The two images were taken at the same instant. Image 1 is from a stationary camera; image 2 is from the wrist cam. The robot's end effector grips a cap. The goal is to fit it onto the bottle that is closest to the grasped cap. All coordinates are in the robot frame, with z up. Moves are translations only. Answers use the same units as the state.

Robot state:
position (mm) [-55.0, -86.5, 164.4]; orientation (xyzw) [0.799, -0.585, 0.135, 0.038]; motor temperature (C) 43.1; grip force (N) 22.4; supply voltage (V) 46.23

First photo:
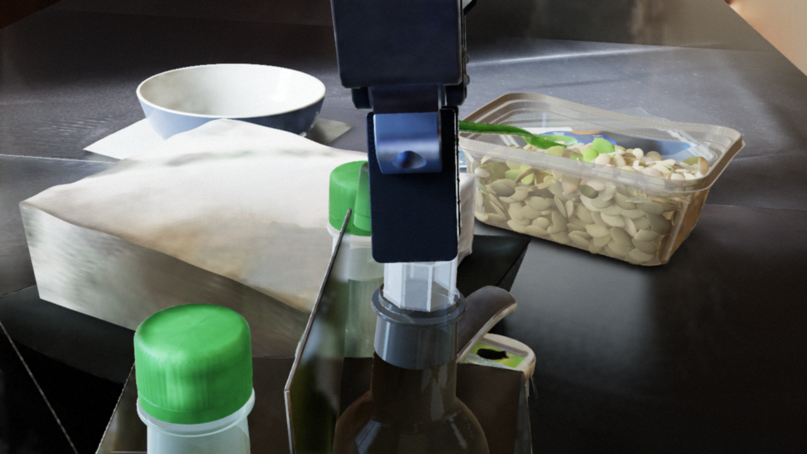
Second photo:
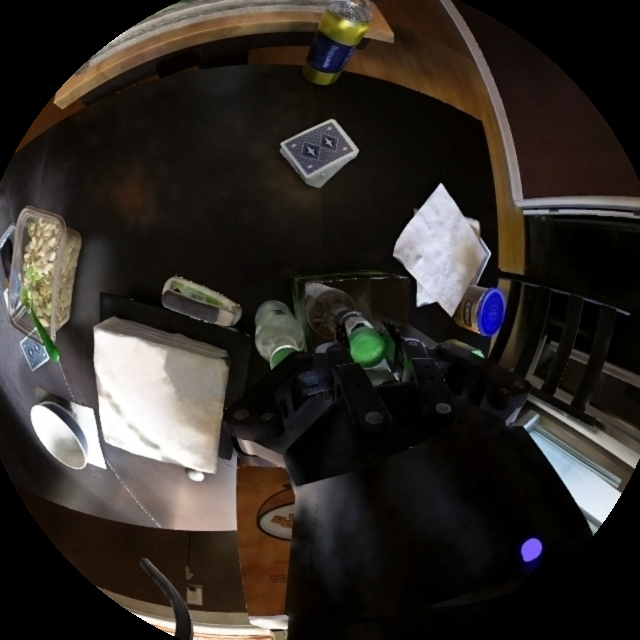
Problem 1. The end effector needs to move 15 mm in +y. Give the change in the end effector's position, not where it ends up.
[0.0, 15.0, 0.0]
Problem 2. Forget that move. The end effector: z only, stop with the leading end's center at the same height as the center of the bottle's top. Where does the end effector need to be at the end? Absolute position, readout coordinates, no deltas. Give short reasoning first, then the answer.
Now at [-55.0, -86.5, 164.4]
Move by [0.0, 0.0, -5.6]
x: -55.0 + 0.0 = -55.0
y: -86.5 + 0.0 = -86.5
z: 164.4 - 5.6 = 158.8
So: [-55.0, -86.5, 158.8]
